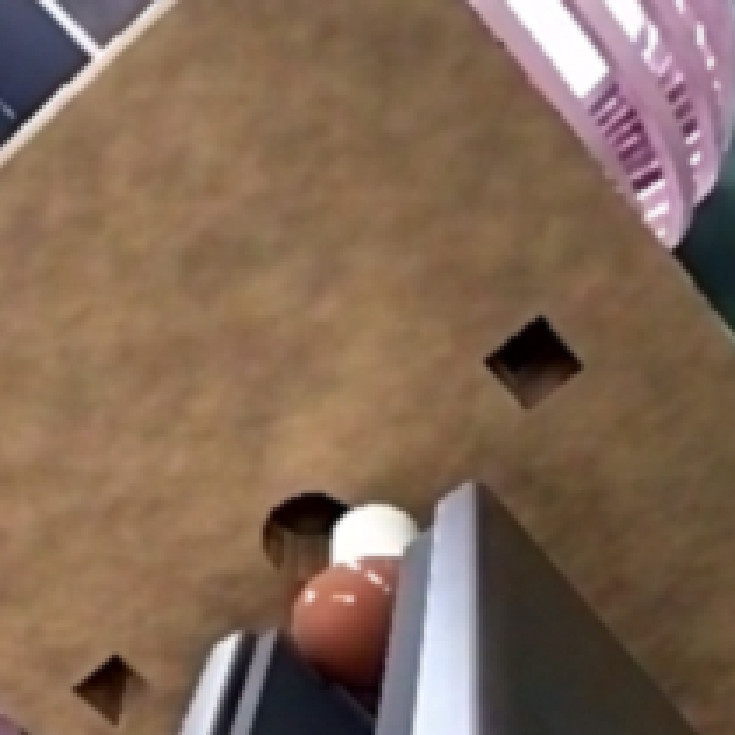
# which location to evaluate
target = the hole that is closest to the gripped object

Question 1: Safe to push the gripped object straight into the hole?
No. Tilt the gripped object's tail end 11° towards the camera, pivoting on its leading end. Move the gripped object 4.9 mm left. Then slide it straight in.
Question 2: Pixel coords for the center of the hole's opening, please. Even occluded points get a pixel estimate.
[311, 538]
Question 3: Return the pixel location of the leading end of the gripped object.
[375, 539]
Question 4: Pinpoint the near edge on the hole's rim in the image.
[308, 493]
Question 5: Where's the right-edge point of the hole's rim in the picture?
[362, 535]
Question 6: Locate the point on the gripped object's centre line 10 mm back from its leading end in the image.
[379, 630]
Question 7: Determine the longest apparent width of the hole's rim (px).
101 px
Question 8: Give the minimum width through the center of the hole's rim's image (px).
87 px
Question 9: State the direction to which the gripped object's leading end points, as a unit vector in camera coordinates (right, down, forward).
[-0.05, -0.60, 0.80]
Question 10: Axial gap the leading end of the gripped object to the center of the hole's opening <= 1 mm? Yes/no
yes
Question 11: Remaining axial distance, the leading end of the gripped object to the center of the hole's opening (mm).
0.9 mm
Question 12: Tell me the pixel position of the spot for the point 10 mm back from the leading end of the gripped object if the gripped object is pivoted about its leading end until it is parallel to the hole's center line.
[383, 609]
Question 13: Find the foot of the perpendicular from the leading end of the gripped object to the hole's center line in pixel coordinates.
[311, 544]
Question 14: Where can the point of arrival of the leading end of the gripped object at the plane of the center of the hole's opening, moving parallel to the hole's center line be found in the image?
[375, 533]
